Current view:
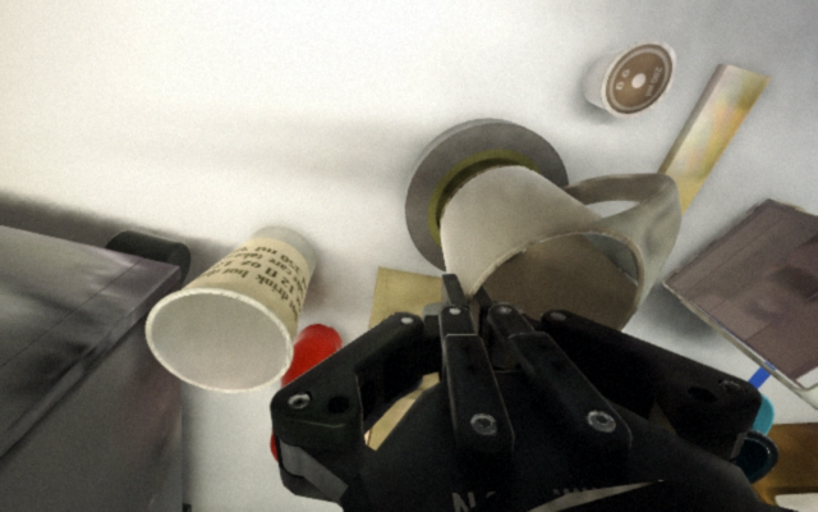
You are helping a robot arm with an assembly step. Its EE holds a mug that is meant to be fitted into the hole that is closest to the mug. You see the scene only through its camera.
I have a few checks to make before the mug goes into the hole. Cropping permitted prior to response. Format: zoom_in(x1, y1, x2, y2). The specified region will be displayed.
zoom_in(360, 120, 650, 410)
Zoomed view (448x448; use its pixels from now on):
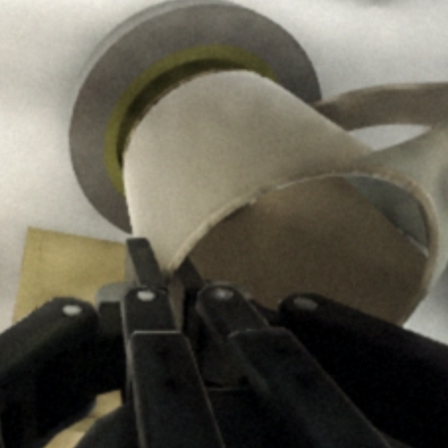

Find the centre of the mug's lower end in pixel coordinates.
(207, 155)

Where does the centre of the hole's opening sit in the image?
(195, 139)

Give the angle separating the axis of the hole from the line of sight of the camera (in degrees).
26°

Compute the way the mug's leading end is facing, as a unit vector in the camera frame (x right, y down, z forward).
[-0.04, -0.51, 0.86]

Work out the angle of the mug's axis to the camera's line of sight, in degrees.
30°

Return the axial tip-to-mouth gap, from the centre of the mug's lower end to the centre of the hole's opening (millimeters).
34.8 mm

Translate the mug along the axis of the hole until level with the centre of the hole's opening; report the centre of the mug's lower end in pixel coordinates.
(190, 129)

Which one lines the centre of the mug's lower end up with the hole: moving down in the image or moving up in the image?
down

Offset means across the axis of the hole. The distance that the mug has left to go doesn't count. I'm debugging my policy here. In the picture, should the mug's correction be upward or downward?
Downward

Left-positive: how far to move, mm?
-3.0 mm

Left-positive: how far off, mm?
3.0 mm
